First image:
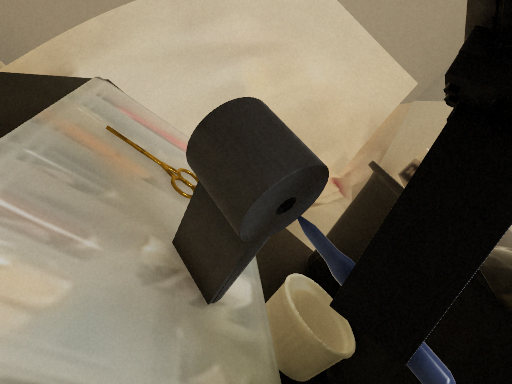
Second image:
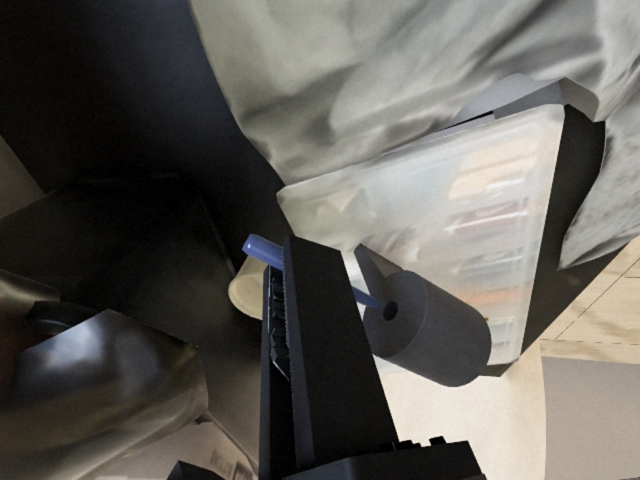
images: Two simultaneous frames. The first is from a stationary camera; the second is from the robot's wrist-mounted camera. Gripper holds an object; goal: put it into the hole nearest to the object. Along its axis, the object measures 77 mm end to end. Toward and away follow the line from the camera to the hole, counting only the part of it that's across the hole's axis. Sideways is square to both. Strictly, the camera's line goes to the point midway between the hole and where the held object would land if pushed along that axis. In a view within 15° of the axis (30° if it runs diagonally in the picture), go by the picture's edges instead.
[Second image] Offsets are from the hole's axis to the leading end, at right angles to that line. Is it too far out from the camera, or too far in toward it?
Too far in toward the camera, 2 mm.
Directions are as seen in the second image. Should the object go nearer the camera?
No
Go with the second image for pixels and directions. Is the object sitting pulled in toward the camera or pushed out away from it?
Pulled in toward the camera, 2 mm.
